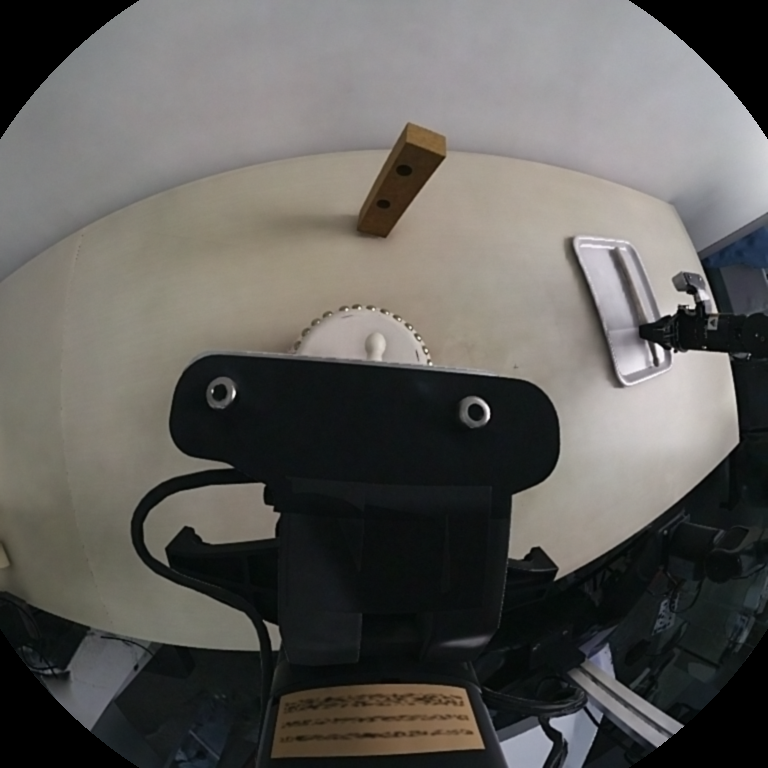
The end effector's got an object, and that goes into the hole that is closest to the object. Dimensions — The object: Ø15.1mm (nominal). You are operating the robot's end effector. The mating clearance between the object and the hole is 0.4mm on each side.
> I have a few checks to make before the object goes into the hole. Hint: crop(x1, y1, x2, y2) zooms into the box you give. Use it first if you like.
crop(210, 90, 550, 430)
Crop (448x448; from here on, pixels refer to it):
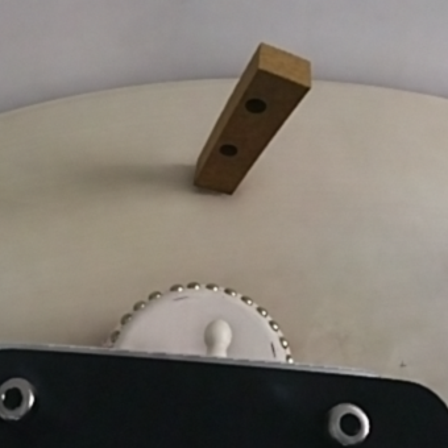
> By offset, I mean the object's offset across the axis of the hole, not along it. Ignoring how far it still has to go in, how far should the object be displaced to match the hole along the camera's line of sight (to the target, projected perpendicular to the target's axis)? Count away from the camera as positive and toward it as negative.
+6.1 mm
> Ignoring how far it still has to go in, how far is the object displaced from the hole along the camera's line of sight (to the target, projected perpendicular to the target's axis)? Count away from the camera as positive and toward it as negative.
-6.1 mm
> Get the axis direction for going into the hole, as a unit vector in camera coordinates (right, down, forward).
[0.09, -0.98, 0.15]
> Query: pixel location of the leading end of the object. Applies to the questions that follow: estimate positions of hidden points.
(218, 321)
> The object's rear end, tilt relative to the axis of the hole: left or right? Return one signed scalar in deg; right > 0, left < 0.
+1
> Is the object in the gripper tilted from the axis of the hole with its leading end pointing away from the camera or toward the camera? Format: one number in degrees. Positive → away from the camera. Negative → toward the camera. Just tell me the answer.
+12
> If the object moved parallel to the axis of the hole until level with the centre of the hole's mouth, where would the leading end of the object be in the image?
(242, 99)
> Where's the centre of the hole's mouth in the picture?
(255, 106)
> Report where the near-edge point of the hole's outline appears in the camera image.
(256, 98)
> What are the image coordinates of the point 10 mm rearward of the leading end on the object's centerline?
(217, 336)
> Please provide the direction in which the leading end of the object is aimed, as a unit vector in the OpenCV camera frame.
[0.06, -0.93, 0.35]
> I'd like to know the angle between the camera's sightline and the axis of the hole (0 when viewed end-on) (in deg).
42
